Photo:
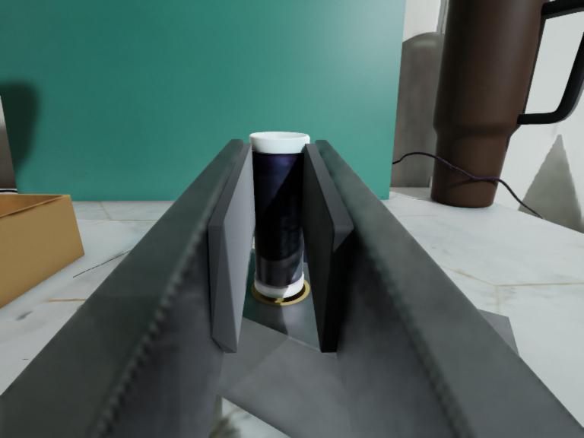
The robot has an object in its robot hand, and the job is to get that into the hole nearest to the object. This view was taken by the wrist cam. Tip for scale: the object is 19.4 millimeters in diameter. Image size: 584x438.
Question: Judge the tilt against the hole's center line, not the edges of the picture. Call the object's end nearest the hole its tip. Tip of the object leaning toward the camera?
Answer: No
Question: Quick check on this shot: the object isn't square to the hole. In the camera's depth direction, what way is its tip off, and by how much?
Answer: Away from the camera, 4°
